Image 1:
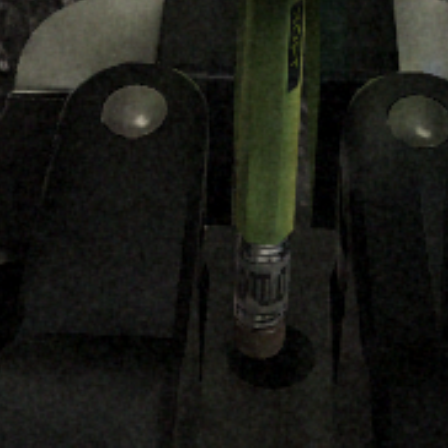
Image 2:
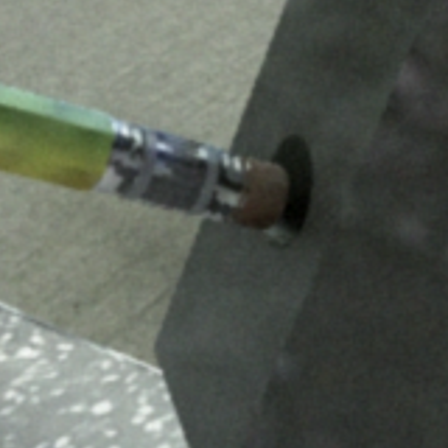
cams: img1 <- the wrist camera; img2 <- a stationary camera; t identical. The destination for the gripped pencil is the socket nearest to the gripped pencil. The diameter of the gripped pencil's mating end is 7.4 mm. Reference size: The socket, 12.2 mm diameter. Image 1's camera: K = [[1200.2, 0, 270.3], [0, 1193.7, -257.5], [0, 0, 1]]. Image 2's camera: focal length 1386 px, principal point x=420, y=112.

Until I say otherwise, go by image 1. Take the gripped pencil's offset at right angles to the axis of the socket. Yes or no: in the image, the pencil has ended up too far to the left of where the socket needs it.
Yes
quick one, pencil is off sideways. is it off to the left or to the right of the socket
to the left
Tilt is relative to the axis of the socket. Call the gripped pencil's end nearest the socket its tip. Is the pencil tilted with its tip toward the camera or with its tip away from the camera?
It's tilted 5° with its tip away from the camera.
